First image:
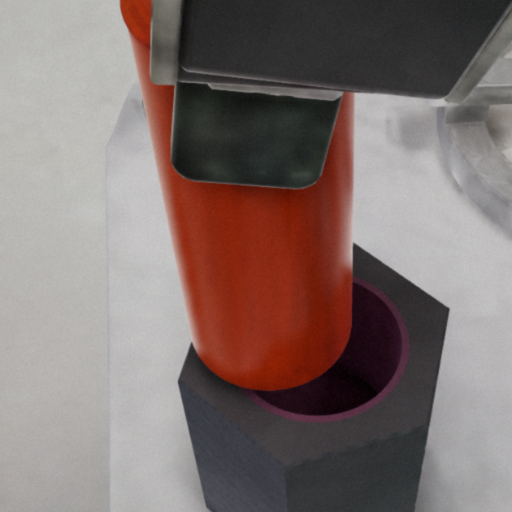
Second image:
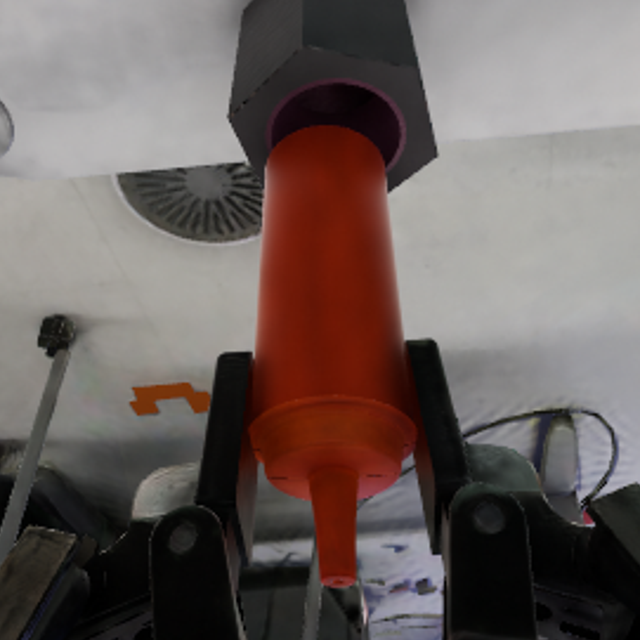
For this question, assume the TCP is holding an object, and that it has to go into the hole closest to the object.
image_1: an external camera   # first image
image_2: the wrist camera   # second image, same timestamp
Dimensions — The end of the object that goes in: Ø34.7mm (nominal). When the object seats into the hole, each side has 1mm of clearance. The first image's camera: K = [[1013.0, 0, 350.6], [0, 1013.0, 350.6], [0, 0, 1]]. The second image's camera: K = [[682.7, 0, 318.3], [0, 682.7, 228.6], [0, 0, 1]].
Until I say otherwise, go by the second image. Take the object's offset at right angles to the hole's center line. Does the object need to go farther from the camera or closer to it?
Closer to the camera, by 9.8 mm.
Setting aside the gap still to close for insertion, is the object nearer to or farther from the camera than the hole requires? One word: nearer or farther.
farther
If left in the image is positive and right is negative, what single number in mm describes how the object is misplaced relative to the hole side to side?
+3.5 mm
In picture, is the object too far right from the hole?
No
